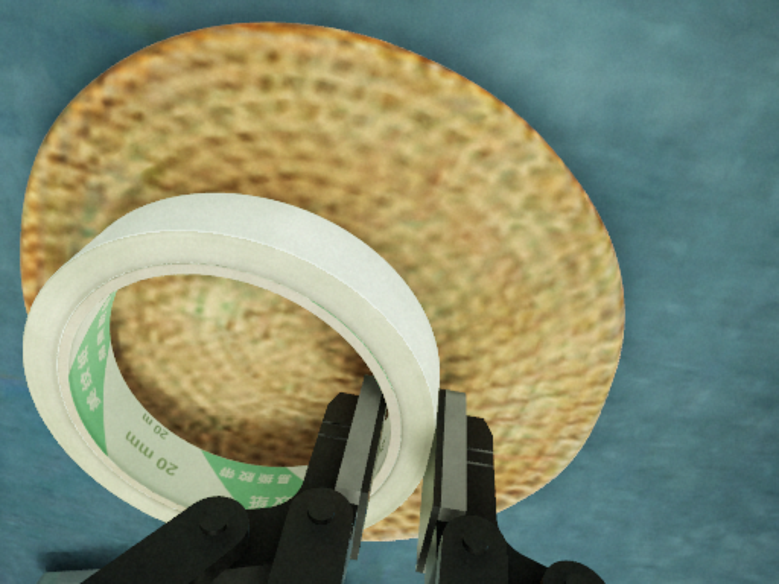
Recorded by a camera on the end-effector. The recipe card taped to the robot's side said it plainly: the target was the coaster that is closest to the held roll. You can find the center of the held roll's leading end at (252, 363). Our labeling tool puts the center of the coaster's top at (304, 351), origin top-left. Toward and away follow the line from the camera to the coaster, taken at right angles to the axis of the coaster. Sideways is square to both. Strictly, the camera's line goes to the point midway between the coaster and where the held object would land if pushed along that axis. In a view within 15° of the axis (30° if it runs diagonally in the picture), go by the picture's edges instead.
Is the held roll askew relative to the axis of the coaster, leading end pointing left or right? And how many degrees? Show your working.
Leading end at (252, 363)
10 mm back along its center line: (240, 388)
If it were straight, that would be at (239, 388)
The difference has a component of 0.6 px right
At about 4.03 px/mm, that's 0.6 / 4.03 = 0.1 mm
Its back end leans asin(0.1 / 10) = 1° that way, so its leading end points left
Final answer: left, 1 degree

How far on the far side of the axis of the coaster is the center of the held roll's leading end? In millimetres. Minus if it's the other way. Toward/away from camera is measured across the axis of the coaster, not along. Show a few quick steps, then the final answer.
Leading end at (252, 363), coaster at (304, 351)
Gap along the axis ≈ 4.3 mm
Pushed straight on, it lands at (257, 353)
Its miss has a component of 21.3 px away from the camera
Scale that way ≈ 2.84 px/mm
Offset = 21.3 / 2.84 = 7.5 mm
Final answer: 7.5

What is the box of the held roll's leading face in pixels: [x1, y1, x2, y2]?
[68, 192, 439, 489]

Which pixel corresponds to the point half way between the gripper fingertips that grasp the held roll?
(407, 430)

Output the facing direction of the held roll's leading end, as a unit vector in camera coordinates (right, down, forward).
[0.12, -0.52, 0.84]

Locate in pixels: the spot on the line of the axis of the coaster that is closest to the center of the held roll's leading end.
(300, 361)
